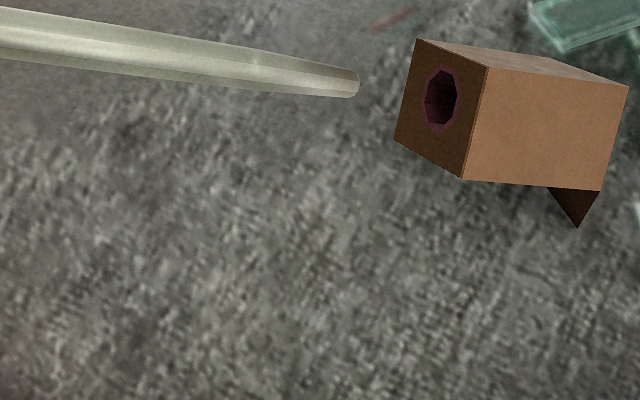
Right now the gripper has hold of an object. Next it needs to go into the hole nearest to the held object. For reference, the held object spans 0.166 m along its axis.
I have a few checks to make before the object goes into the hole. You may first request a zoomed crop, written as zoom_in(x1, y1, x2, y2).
zoom_in(200, 0, 540, 340)
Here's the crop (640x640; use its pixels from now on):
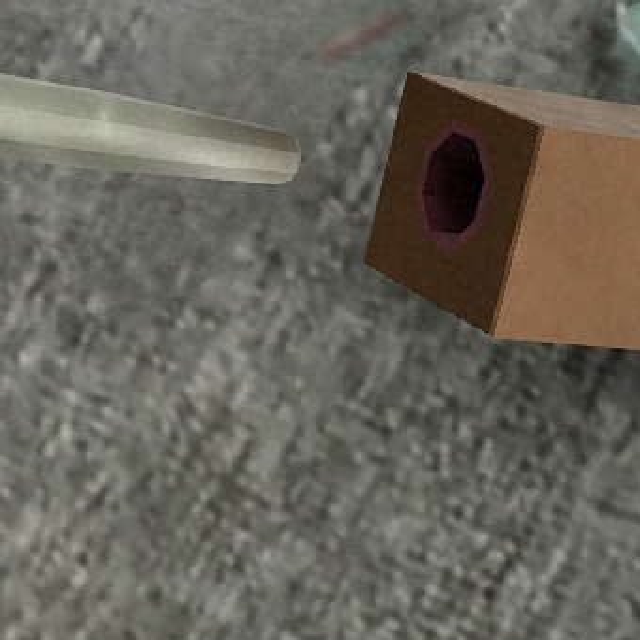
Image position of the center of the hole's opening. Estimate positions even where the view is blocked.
(452, 186)
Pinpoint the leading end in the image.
(290, 158)
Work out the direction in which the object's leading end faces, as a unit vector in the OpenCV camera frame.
[0.88, 0.08, 0.47]
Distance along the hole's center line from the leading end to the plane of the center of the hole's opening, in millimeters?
28.1 mm
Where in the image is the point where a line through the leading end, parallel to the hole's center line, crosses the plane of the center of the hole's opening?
(463, 180)
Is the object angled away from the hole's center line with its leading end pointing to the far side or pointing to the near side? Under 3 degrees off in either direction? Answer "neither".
neither
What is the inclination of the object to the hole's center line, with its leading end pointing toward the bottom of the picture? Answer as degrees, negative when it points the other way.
1
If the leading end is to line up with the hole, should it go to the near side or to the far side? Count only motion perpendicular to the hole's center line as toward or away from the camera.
far side
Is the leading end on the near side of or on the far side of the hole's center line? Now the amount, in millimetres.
near side, 2.5 mm
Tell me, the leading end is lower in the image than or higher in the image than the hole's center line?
higher
